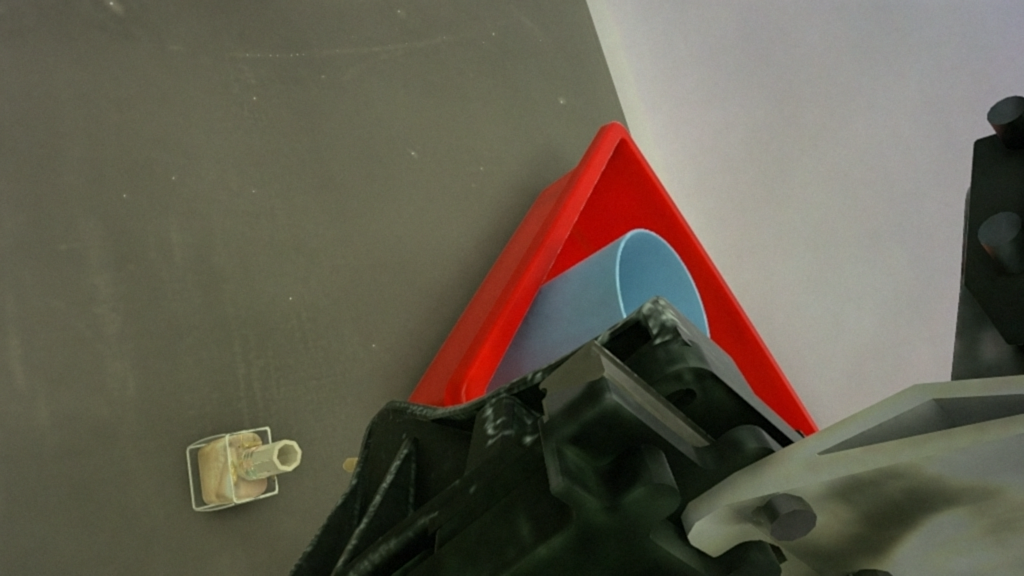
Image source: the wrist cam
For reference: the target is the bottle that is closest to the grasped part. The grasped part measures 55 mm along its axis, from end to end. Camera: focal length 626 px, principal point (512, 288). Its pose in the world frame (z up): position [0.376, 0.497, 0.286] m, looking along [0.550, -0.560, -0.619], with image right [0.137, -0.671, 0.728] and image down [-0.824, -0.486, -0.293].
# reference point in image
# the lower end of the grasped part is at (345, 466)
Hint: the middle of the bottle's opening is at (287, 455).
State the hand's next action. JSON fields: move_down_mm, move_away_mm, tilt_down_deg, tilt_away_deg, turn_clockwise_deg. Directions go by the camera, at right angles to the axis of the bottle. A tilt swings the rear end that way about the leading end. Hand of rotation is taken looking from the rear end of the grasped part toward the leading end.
{"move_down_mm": -8.1, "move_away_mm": -7.3, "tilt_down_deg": 1, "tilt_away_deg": 6, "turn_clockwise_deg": 0}
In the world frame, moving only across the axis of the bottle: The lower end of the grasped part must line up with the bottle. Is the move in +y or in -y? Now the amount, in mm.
10.4 mm +y
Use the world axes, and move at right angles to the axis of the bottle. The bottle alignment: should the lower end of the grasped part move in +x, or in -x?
+x
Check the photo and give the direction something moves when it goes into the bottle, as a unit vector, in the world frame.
[0.00, 0.00, -1.00]
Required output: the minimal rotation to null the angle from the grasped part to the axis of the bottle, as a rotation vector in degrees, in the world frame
[6, 3, 0]
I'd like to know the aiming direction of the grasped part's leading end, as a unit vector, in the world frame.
[0.05, -0.10, -0.99]
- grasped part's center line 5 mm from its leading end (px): (352, 464)
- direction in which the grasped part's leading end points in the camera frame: [-0.65, 0.30, 0.70]
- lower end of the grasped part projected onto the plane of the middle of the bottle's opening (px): (309, 473)
